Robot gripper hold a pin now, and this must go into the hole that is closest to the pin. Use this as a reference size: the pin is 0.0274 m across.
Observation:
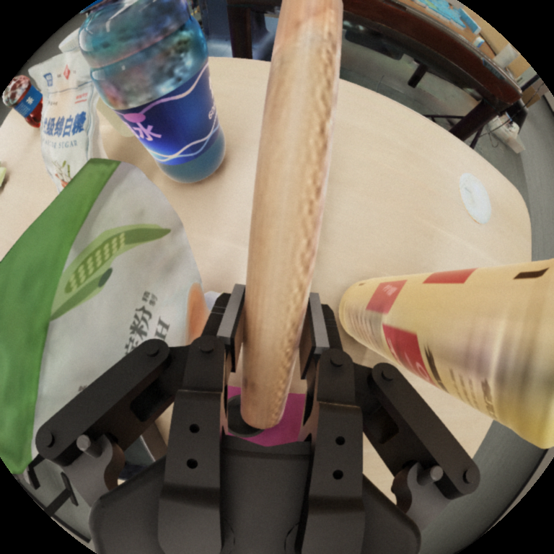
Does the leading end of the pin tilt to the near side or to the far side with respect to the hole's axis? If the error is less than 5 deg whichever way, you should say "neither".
near side
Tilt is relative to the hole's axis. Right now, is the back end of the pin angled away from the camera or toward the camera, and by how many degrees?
Away from the camera, 10 degrees
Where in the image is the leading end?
(261, 412)
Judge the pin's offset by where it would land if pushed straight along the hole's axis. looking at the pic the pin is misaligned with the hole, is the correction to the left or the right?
to the left
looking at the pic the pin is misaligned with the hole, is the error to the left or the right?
to the right
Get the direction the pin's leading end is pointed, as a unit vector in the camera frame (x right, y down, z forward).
[-0.11, 0.93, 0.36]
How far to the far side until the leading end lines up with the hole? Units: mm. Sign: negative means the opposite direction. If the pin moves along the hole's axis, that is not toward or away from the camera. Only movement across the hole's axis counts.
-1.1
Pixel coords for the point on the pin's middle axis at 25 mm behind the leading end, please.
(264, 389)
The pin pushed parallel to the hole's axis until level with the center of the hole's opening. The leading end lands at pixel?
(261, 415)
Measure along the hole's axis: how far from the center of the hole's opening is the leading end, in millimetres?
5.0 mm
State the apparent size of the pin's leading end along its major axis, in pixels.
42
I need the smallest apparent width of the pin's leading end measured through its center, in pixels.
33
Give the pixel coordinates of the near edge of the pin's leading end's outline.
(260, 429)
